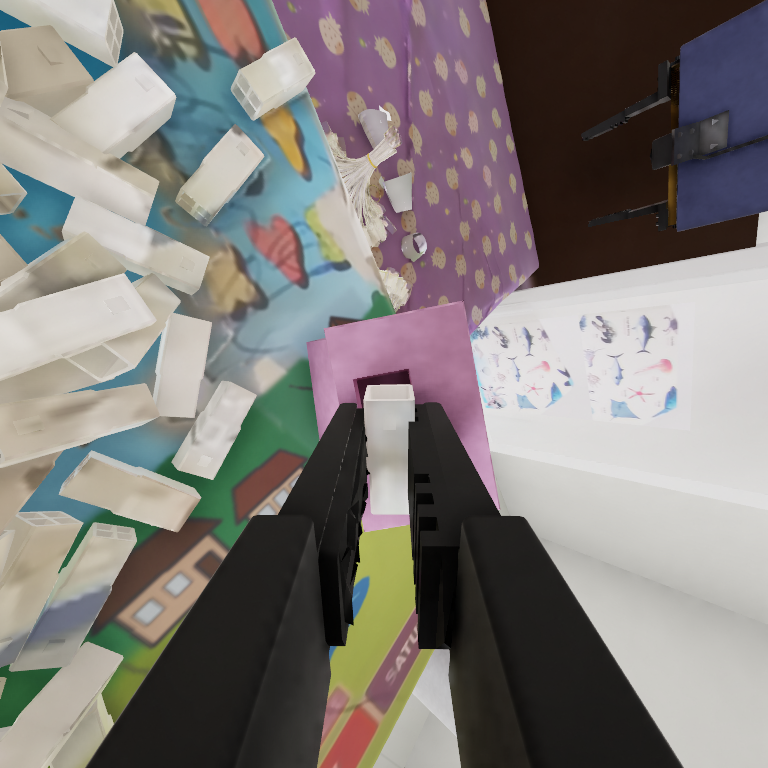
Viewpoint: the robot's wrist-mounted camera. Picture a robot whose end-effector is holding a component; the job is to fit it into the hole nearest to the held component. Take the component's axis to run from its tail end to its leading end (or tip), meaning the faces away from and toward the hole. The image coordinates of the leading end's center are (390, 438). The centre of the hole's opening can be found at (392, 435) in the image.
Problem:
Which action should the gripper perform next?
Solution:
Swing the component's tail end 15 degrees up in the image, pivoting on its leading end. Roll it 10 degrees counterclockwise, as seen from its tail end. Then push it straight in.

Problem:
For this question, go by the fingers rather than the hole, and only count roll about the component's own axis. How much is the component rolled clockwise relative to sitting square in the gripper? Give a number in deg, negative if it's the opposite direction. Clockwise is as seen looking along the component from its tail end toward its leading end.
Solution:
-1

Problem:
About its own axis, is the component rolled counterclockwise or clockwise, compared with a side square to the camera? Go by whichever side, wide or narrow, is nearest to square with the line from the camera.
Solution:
counterclockwise

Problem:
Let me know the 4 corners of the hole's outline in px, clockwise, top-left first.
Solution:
(352, 379), (408, 368), (431, 491), (376, 500)

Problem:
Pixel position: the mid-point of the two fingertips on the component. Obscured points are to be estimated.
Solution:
(390, 436)

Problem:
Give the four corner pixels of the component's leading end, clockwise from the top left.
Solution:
(367, 385), (411, 384), (411, 487), (371, 487)

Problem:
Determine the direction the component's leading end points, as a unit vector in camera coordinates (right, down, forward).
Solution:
[0.03, -0.31, 0.95]

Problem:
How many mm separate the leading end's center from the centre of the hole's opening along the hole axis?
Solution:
Can't tell exactly when looking along the axis: probably 0 to 6 mm. A look from the side would settle it.

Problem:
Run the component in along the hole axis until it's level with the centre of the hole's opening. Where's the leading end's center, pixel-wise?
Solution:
(390, 435)
